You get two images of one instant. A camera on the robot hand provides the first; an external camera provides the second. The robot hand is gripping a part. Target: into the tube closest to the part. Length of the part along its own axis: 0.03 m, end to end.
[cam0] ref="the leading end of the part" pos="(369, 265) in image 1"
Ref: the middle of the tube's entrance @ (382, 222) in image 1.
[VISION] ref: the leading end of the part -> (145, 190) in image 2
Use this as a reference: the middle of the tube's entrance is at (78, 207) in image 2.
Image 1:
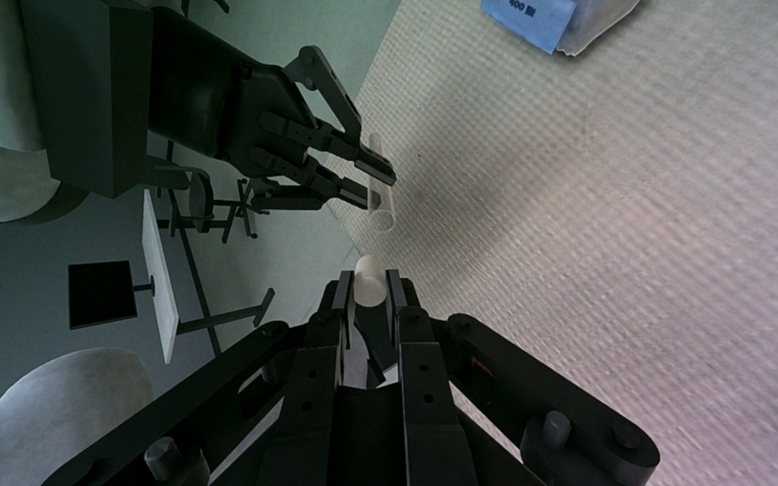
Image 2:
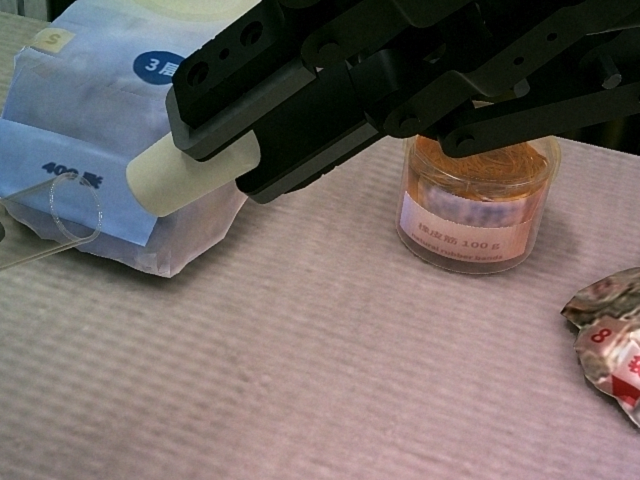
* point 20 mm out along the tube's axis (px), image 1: (383, 238)
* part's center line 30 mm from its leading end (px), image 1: (369, 293)
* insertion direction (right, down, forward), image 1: [-0.07, -0.62, 0.78]
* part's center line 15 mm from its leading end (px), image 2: (191, 161)
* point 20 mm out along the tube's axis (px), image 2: (132, 187)
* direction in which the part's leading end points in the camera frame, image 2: [-0.81, 0.46, 0.37]
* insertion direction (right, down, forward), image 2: [-0.83, 0.25, 0.50]
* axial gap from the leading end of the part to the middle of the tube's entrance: 34.4 mm
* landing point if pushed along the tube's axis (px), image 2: (48, 225)
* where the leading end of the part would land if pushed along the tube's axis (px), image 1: (369, 233)
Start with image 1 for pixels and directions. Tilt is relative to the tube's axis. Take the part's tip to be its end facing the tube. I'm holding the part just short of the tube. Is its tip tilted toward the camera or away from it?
Away from the camera.
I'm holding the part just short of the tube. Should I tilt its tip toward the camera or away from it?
Toward the camera.
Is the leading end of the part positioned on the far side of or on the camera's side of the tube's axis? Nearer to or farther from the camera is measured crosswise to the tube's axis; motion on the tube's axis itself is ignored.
far side
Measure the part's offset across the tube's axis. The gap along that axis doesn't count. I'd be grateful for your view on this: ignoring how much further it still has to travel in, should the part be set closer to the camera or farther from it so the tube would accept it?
closer
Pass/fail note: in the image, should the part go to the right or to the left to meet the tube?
To the right
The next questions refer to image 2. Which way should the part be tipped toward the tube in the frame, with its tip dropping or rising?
rising
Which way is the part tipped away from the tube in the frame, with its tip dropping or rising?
dropping
